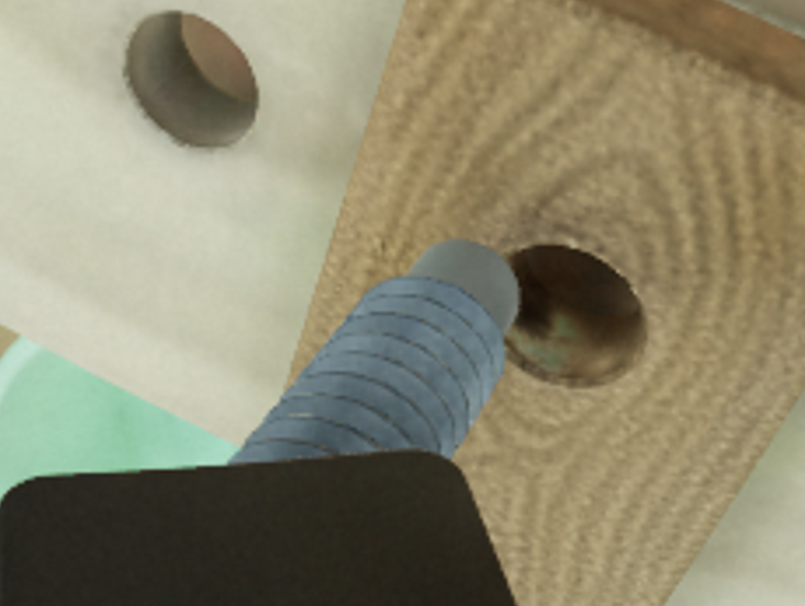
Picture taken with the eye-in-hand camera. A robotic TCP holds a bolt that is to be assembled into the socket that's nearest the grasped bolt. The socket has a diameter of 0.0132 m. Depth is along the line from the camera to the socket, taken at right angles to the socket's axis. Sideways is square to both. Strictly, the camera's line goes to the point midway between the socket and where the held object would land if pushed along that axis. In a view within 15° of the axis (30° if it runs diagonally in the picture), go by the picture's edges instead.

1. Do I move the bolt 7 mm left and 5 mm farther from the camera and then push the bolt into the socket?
No. That move goes the wrong way. Tilt the bolt's rear end 3° farther from the camera, pivoting on its leading end. Shift the bolt 7 mm right and 5 mm farther from the camera. Then push it straight in.
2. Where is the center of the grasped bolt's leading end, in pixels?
(469, 284)
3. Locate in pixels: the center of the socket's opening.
(561, 317)
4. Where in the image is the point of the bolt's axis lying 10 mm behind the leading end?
(418, 356)
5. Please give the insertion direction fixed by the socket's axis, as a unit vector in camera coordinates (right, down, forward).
[0.38, -0.40, 0.84]
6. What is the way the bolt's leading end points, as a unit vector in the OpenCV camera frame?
[0.37, -0.34, 0.86]
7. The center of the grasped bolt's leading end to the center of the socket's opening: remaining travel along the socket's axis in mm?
8 mm
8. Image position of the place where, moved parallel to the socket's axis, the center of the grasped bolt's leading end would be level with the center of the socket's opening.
(503, 231)
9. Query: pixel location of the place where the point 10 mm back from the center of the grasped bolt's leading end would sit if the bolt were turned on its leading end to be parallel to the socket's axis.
(418, 363)
